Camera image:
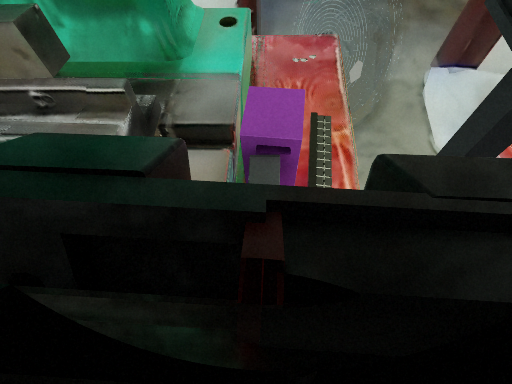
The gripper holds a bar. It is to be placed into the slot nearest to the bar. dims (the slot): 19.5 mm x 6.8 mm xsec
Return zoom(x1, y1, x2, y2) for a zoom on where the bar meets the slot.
zoom(220, 110, 320, 210)
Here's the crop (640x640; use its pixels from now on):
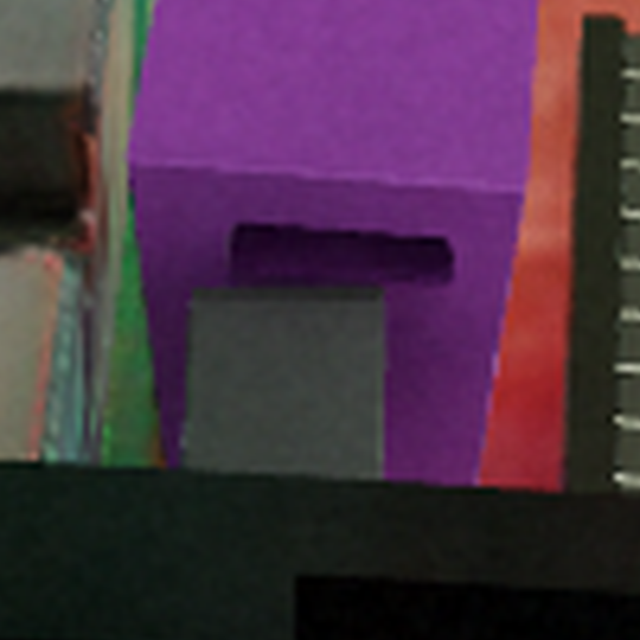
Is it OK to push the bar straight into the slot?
Not yet. Tilt the bar's rear end 5.3° to the left and 13.6° nearer to the camera, pivoting on its leading end. Roll it 2.2° clockwise, as seen from its rear end. Move the bar 4.0 mm to the right and 4.3 mm nearer to the camera. Then slide it straight in.
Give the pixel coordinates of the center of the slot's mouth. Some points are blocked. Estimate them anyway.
x=338, y=254
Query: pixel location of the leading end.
x=288, y=289
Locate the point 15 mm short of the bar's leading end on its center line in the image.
x=282, y=453
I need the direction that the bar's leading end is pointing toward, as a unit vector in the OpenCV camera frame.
[0.04, -0.97, 0.26]
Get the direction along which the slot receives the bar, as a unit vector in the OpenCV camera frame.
[0.13, -0.87, 0.48]
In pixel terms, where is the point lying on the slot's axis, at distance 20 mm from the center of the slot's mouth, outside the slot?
x=314, y=453
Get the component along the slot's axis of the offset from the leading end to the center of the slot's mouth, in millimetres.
1.2 mm
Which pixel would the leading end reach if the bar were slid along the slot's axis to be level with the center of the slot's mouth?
x=289, y=278
